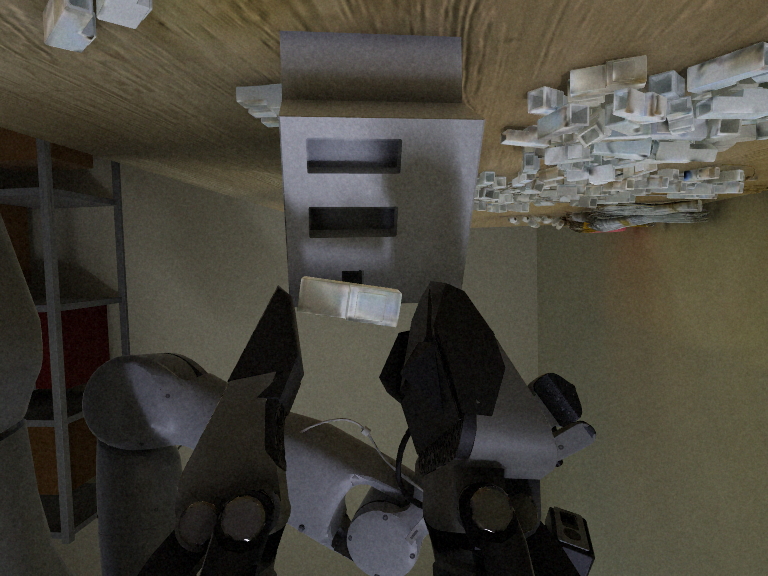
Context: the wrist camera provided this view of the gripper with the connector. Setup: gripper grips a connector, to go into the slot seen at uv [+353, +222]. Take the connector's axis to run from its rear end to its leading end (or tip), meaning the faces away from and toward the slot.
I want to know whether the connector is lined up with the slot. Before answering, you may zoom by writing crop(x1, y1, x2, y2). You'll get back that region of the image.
crop(230, 140, 430, 340)
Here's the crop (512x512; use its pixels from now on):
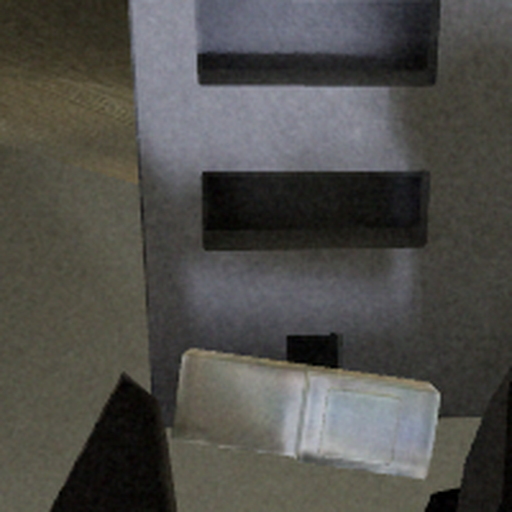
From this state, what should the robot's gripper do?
Swing the connector's rear end 24.6° to the far side, pivoting on its leading end. Turn it 8.8° counterclockwise, as seen from its rear end. Shift the connector 5 mm right and 11 mm to the near side. Then slide it straight in.
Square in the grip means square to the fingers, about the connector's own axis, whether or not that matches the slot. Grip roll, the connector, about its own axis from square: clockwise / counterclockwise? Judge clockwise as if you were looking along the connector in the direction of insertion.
Clockwise
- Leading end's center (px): (304,407)
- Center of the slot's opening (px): (316,210)
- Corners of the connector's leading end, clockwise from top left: (187,347), (431,382), (418,465), (175,432)
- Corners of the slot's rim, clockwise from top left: (200,172), (430,170), (426,247), (203,251)
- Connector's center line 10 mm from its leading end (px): (305,419)
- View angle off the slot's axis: 23.0°
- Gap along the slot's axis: 25 mm
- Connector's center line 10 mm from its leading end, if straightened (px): (312,459)
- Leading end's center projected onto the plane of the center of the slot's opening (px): (288,299)
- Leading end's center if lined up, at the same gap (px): (337,307)
